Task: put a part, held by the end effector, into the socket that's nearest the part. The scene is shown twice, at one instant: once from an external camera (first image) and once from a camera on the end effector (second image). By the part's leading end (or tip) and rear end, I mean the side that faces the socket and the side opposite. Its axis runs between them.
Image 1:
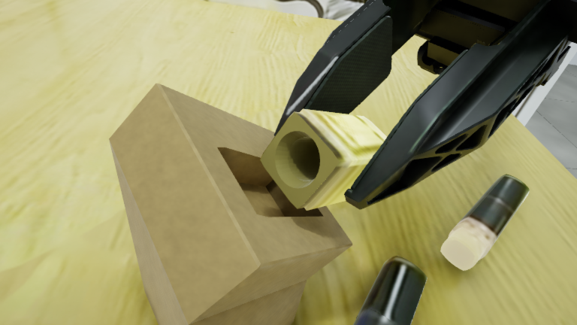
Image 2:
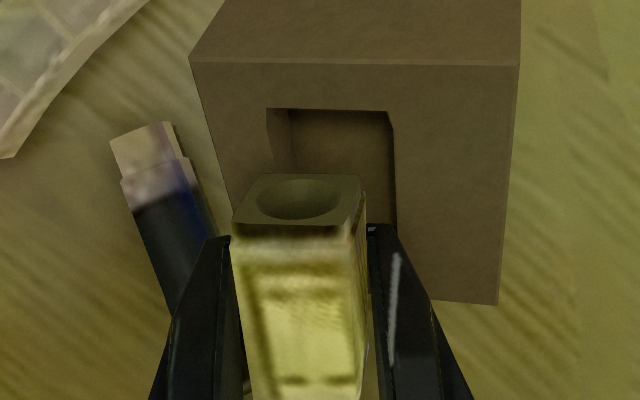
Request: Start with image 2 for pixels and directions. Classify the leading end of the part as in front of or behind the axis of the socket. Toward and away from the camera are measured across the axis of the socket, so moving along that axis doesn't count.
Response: behind
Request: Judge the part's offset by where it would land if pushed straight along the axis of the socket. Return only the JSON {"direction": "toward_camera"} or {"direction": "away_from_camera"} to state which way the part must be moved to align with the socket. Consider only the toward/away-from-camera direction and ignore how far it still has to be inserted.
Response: {"direction": "toward_camera"}
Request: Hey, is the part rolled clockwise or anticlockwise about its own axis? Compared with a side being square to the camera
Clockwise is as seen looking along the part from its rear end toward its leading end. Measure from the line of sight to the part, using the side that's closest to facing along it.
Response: anticlockwise
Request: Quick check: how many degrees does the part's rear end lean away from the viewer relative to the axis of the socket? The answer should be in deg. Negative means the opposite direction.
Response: -16
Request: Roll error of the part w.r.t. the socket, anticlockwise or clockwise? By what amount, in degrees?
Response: 0 degrees
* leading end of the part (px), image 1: [316, 179]
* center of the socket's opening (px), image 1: [276, 185]
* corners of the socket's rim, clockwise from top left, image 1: [215, 144], [288, 164], [323, 216], [258, 217]
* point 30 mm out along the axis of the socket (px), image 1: [348, 120]
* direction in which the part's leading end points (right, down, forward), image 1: [-0.52, 0.71, 0.47]
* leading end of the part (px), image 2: [317, 259]
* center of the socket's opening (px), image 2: [337, 194]
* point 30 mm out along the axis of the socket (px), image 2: [303, 312]
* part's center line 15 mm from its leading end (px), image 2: [303, 303]
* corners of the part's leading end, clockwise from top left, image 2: [256, 171], [365, 173], [371, 338], [276, 332]
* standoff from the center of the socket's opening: 8.7 mm
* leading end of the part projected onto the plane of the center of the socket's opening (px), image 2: [326, 229]
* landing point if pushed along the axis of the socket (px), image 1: [297, 196]
